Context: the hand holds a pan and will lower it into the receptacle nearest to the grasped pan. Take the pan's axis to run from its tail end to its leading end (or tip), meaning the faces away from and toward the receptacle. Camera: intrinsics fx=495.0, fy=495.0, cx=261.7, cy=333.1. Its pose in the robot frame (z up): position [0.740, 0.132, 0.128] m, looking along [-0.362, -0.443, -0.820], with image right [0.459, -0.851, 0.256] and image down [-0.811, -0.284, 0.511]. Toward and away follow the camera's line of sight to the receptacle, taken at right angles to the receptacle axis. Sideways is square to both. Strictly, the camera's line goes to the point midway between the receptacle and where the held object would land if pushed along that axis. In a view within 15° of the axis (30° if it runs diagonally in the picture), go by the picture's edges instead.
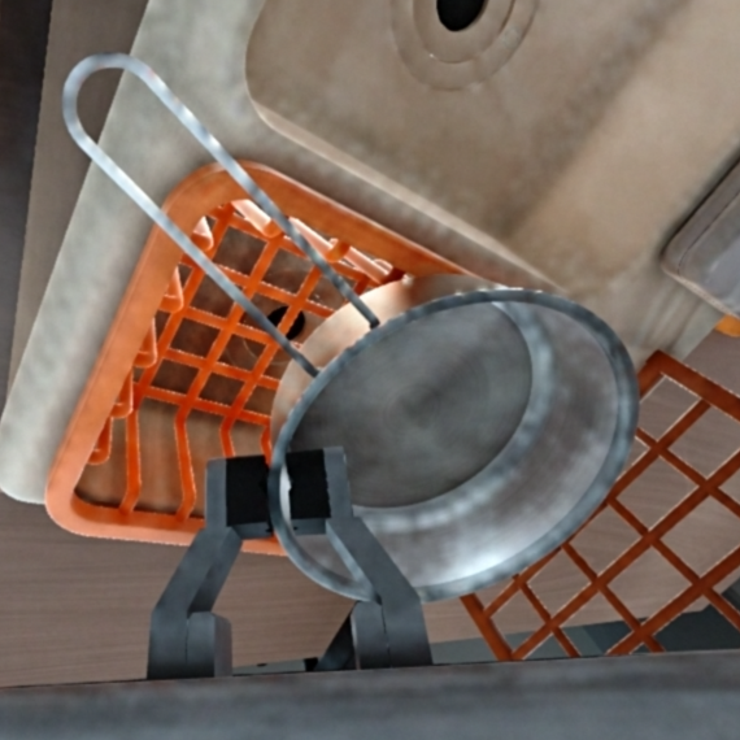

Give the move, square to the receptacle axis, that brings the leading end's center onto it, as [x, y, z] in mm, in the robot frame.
[-19.6, 8.7, 0.0]
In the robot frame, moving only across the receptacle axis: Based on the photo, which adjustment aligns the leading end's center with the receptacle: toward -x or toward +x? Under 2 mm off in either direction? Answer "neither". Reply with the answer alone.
-x
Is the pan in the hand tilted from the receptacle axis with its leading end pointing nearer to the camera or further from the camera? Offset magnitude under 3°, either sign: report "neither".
further
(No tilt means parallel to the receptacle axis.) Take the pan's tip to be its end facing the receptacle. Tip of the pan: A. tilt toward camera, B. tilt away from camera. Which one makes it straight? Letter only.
A
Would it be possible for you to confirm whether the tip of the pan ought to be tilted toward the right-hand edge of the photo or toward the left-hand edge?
It ought to be tilted toward the left-hand edge.
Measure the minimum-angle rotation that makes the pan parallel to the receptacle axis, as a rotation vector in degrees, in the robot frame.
[9, -3, 0]
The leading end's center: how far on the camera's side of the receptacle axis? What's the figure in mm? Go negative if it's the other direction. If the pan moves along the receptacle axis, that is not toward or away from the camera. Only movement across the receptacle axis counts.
2.3
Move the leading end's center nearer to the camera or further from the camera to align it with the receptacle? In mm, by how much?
further, 2.3 mm
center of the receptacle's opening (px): (344, 431)
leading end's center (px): (411, 409)
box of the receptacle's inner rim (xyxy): [59, 180, 588, 559]
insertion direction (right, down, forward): [-0.26, -0.51, 0.82]
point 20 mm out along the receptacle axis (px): (371, 477)
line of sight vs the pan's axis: 42°
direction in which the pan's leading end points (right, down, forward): [-0.15, -0.42, 0.90]
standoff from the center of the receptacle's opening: 8.7 mm
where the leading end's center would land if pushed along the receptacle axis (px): (397, 391)
